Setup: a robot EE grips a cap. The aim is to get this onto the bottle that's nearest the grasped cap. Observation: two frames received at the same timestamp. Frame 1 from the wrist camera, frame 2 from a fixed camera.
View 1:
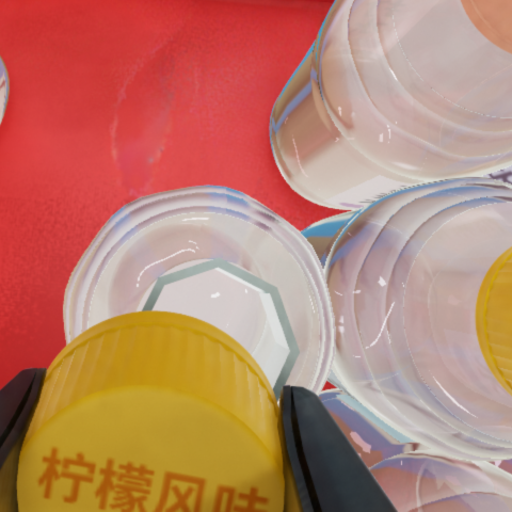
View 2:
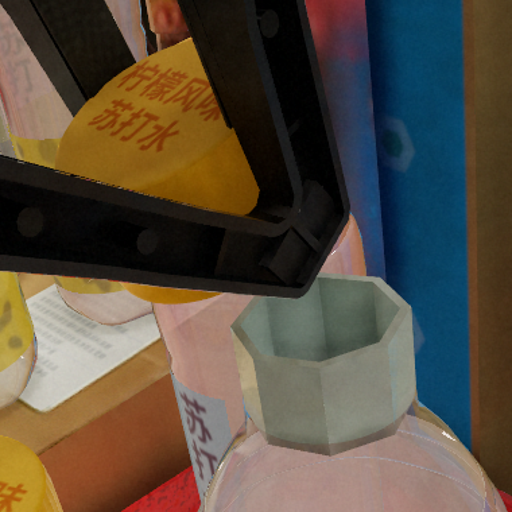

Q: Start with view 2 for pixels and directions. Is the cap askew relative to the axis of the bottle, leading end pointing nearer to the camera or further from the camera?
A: further
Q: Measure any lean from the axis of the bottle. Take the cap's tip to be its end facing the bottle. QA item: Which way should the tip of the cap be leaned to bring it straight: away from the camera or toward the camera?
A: The tip should be leaned 11° toward the camera.
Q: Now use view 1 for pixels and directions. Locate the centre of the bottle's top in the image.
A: [214, 345]
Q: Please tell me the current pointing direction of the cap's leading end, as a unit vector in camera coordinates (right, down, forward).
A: [0.06, -0.10, 0.99]
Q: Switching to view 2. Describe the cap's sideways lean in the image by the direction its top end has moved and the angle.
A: Left, 14°
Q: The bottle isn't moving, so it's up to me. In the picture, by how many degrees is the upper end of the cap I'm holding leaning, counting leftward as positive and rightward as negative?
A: 14°
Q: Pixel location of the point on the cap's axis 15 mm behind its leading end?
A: [167, 133]
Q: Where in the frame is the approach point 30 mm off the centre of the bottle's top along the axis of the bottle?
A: [294, 120]
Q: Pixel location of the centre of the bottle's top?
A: [318, 317]
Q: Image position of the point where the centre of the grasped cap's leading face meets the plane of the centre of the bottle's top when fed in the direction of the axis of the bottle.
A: [235, 330]
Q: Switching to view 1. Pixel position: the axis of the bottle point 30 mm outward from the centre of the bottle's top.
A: [229, 369]
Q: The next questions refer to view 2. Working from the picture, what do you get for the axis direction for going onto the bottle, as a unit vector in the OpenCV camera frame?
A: [0.23, 0.79, 0.57]
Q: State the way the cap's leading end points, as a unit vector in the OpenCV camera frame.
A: [0.47, 0.60, 0.65]
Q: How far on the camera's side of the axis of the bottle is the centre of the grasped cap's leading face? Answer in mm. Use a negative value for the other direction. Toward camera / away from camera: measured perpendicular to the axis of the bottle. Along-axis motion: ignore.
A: -0.2
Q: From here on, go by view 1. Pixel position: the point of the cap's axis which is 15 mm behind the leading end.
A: [148, 503]
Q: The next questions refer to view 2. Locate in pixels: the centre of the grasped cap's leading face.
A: [214, 218]
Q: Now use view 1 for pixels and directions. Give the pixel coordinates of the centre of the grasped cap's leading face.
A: [155, 430]
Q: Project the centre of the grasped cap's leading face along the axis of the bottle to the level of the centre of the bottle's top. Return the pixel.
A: [157, 405]
